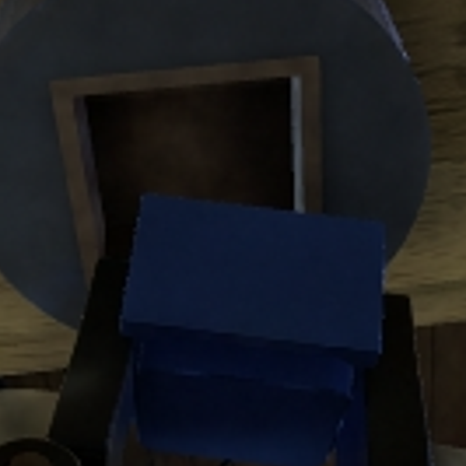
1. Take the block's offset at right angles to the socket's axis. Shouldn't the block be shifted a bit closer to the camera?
Yes

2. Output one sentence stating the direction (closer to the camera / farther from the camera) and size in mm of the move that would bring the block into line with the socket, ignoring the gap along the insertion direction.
Move it 3.4 mm closer to the camera.

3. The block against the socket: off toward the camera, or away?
away

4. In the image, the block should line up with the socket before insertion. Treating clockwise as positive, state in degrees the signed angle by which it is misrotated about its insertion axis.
+8°

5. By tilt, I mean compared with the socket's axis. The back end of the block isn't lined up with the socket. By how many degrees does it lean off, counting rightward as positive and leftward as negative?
-11°

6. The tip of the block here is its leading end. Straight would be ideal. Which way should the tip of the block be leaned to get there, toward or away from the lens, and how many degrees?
Away from the lens, 20°

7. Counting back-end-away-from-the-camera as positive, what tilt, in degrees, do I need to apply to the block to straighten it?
-20 degrees

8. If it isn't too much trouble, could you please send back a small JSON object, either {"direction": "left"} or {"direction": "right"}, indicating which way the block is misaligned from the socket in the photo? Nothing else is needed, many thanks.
{"direction": "right"}

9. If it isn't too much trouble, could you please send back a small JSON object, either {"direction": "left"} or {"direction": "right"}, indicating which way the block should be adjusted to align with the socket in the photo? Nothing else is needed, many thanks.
{"direction": "left"}

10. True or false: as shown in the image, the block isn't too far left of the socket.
True
